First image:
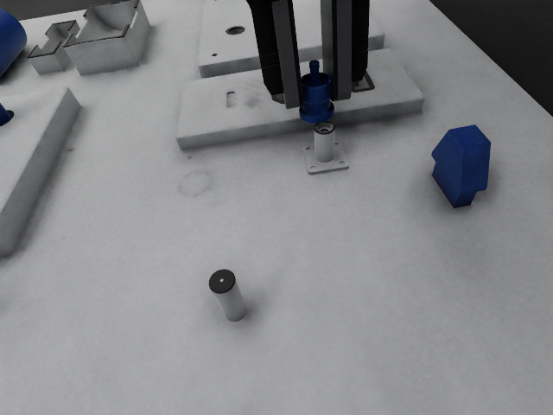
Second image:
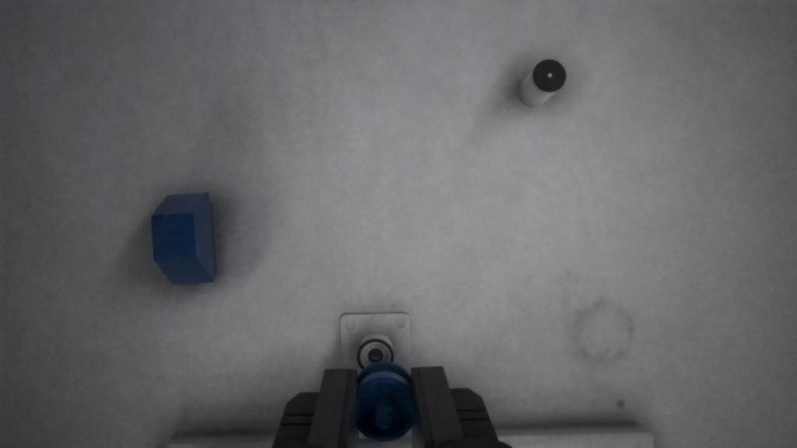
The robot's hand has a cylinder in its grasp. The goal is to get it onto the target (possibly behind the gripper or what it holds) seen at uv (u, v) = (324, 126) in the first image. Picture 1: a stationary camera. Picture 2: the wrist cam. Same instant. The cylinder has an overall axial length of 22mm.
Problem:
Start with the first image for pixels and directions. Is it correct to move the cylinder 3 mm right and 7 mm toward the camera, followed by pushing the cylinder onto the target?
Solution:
Not yet. Swing the cylinder's rear end 4° toward the camera, pivoting on its leading end. Then make that move, and push it straight on.
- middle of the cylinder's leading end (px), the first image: x=316, y=114
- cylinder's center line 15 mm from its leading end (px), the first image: x=315, y=80
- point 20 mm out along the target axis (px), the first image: x=323, y=81
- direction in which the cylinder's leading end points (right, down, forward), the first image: [0.12, 0.69, 0.71]
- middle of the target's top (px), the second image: x=375, y=357
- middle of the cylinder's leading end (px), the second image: x=383, y=392
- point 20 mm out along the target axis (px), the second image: x=374, y=370
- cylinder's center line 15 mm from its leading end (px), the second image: x=383, y=409
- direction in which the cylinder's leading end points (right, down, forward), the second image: [-0.03, -0.01, 1.00]
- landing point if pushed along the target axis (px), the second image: x=383, y=391
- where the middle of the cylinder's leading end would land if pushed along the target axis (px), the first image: x=316, y=116
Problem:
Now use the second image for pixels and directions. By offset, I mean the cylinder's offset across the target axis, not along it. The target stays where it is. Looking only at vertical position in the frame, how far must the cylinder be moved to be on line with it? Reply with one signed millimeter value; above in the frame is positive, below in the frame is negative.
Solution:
+8 mm
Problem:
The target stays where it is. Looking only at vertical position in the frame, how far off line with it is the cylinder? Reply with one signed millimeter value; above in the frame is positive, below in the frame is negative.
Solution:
-8 mm
